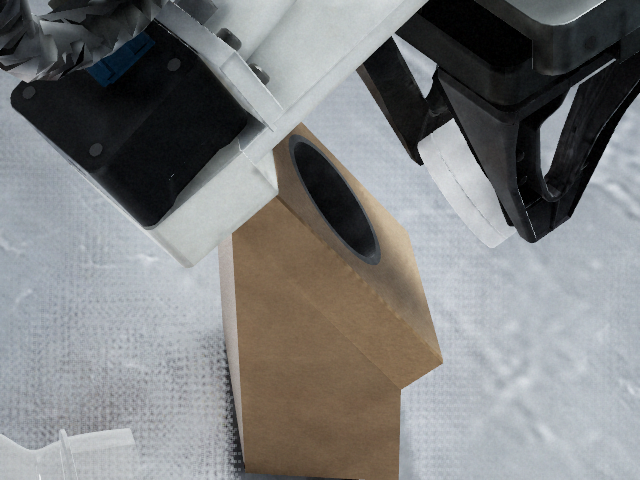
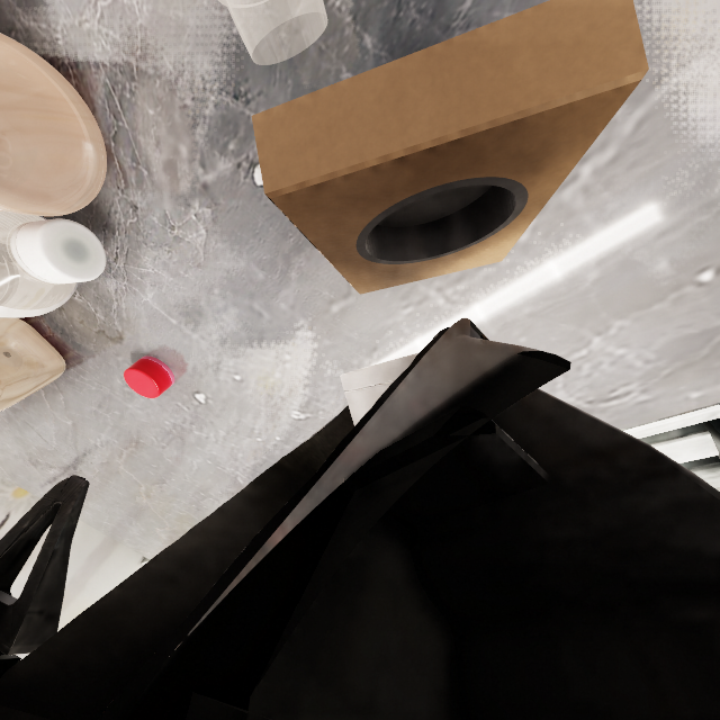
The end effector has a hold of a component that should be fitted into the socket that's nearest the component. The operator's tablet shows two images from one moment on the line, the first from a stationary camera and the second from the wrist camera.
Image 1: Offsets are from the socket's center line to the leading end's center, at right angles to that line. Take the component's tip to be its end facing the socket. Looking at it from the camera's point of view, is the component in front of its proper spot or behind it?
front

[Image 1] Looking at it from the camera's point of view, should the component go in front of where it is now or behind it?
behind
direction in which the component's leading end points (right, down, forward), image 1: [-0.79, 0.57, 0.20]
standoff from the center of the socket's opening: 27.5 mm
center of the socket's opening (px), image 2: (436, 231)
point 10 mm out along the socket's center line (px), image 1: (368, 177)
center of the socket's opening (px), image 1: (335, 199)

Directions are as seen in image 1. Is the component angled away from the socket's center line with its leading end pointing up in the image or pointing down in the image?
down

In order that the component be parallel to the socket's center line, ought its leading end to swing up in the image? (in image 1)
yes
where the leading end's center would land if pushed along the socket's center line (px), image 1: (362, 256)
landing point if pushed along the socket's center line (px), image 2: (377, 259)
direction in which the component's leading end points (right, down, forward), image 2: [-0.26, -0.96, 0.05]
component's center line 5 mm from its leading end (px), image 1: (472, 183)

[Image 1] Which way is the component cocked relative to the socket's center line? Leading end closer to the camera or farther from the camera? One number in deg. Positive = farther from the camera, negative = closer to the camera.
-5
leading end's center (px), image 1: (455, 195)
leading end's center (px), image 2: (396, 359)
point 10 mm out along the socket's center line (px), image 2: (444, 273)

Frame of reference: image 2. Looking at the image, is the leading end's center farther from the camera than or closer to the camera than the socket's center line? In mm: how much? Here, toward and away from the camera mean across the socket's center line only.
7.6 mm farther

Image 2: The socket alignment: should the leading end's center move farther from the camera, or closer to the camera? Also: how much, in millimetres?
7.6 mm closer
